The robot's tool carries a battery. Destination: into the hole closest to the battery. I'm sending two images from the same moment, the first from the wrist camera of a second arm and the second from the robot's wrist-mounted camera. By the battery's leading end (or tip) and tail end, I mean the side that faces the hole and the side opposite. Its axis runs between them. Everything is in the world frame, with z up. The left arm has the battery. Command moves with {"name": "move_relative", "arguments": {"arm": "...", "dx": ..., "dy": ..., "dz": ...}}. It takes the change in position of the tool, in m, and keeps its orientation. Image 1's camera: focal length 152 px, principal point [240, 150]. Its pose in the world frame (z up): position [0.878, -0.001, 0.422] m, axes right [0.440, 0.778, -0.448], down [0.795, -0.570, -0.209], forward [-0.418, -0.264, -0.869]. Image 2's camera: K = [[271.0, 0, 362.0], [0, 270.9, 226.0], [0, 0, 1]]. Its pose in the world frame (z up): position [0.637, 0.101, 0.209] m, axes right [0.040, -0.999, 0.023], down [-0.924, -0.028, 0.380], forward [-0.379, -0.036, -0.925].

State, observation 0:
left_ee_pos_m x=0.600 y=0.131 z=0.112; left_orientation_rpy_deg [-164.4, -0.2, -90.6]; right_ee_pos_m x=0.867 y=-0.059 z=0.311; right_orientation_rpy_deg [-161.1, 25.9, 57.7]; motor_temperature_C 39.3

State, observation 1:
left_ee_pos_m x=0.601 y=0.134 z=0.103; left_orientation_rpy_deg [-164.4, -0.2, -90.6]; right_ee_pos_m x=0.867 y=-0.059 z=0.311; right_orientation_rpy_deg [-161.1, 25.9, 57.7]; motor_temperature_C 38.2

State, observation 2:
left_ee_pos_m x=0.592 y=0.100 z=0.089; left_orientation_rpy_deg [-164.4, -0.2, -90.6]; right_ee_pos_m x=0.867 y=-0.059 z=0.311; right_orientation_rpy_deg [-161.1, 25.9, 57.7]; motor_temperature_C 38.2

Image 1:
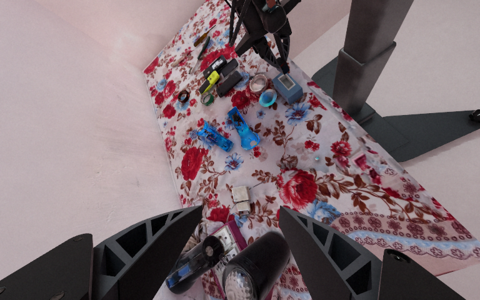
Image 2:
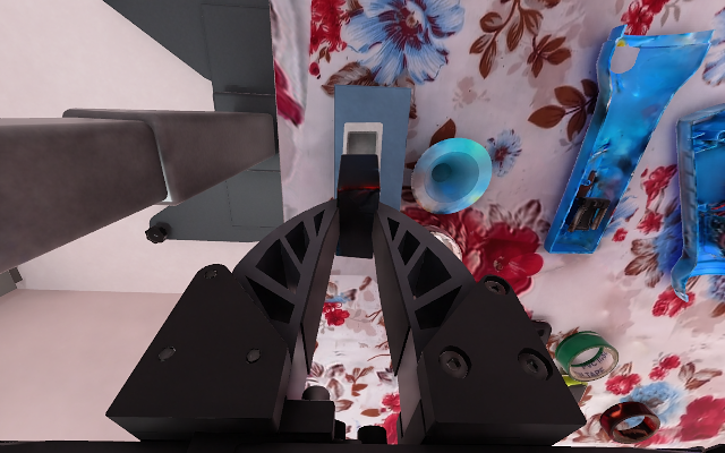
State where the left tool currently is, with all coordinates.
x=0.592 y=0.100 z=0.089
